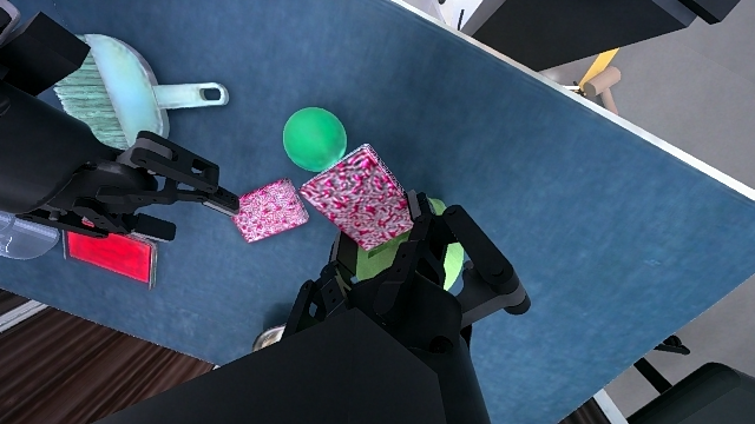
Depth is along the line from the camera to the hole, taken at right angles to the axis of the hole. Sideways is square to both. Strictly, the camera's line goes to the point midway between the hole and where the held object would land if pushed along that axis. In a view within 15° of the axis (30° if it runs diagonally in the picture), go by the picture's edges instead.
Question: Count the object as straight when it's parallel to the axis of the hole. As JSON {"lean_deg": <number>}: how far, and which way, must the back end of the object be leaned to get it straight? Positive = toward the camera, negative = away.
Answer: {"lean_deg": 4}
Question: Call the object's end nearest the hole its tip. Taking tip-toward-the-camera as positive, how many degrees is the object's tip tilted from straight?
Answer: 4 degrees
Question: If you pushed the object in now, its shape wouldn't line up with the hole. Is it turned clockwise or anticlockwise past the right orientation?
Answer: It's turned clockwise past it.
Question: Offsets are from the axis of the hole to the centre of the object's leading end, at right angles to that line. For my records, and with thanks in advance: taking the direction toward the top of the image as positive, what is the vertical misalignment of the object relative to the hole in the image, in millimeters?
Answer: +2.7 mm
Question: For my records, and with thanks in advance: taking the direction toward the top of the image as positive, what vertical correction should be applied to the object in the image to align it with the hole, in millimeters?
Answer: -2.7 mm
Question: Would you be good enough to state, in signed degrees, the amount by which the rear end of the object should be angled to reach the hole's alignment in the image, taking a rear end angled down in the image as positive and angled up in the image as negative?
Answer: +3°
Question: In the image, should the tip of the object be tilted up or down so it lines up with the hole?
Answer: up
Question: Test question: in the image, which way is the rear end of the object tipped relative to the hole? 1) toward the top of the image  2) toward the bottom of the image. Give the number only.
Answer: 1
